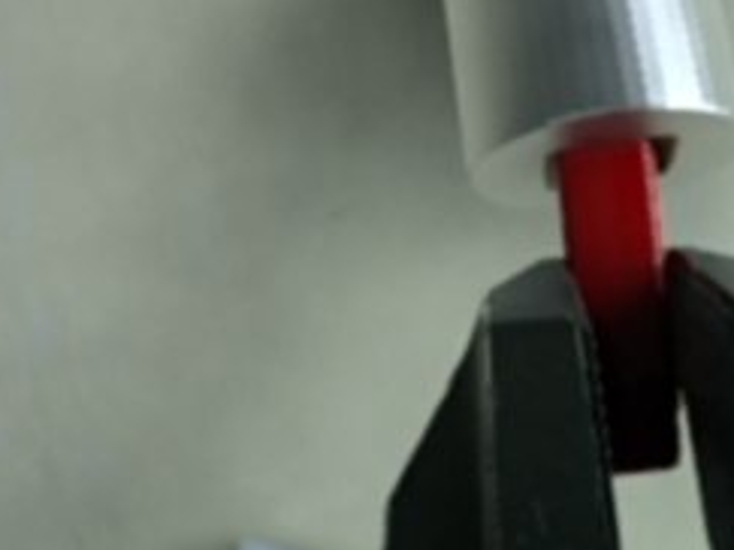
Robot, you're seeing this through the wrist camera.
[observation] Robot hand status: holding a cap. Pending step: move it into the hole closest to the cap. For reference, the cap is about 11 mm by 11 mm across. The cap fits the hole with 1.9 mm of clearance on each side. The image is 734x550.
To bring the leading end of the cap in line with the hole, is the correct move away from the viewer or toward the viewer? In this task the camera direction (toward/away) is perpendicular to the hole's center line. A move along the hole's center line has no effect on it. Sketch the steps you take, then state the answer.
Leading end at (605, 159), hole at (610, 164)
Gap along the axis ≈ 1.0 mm
Pushed straight in, it lands at (604, 151)
Its miss has a component of 14.1 px toward the viewer
Scale that way ≈ 2.82 px/mm
Offset = 14.1 / 2.82 = 5.0 mm
Answer: away

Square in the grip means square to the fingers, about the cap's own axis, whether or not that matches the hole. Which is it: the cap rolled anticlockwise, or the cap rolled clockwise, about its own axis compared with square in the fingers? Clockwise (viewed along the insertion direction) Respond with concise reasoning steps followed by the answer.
Across its leading end, its midline runs from (558, 165) to (654, 153)
Square in the fingers, that would run from (557, 163) to (653, 156)
So it's rolled about 10° anticlockwise
Answer: anticlockwise

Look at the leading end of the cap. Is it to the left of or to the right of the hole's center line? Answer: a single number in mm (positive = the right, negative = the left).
-0.4

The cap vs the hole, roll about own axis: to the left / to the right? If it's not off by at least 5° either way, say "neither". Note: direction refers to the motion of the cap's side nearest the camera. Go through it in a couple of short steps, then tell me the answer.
Across its leading end, its midline runs from (558, 165) to (654, 153)
Matched to the hole, that would run from (557, 163) to (653, 155)
So it's rolled about 8° to the left
Answer: left

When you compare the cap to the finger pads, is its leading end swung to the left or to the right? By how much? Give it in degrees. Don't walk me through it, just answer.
0°

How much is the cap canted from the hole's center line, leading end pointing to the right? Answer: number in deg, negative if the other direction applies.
4

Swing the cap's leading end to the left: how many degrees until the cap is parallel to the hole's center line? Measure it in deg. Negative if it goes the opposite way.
4

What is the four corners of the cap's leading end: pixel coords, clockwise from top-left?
(550, 149), (651, 137), (656, 168), (564, 180)

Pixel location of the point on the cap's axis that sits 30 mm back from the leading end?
(632, 426)

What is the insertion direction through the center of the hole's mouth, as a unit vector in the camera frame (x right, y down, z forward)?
[-0.14, -0.95, 0.27]

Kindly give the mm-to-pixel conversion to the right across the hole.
8.5
